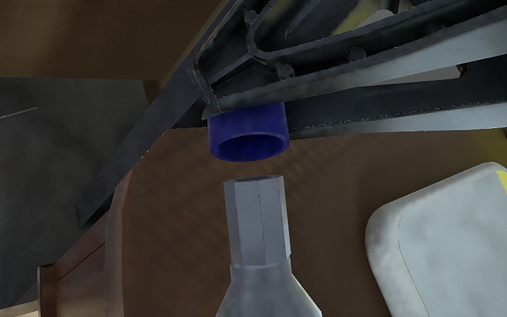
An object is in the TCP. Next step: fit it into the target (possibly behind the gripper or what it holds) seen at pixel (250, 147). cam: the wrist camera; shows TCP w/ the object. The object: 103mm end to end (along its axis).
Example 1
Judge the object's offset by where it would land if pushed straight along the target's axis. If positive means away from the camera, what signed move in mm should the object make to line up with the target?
-4.5 mm
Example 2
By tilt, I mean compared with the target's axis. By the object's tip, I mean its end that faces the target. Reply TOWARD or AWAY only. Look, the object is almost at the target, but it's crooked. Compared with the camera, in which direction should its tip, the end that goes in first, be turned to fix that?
AWAY
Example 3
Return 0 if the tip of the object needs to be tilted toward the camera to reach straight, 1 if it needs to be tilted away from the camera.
1
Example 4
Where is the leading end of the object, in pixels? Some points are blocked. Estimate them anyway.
[253, 178]
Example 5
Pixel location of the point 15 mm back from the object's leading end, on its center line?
[260, 243]
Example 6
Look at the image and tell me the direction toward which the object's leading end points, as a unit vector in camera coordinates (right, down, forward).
[-0.11, -0.99, -0.04]
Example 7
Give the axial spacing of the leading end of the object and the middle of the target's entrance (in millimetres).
5.8 mm
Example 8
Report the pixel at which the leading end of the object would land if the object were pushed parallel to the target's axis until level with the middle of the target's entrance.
[250, 154]
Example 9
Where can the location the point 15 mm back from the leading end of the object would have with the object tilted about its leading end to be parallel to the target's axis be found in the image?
[260, 244]
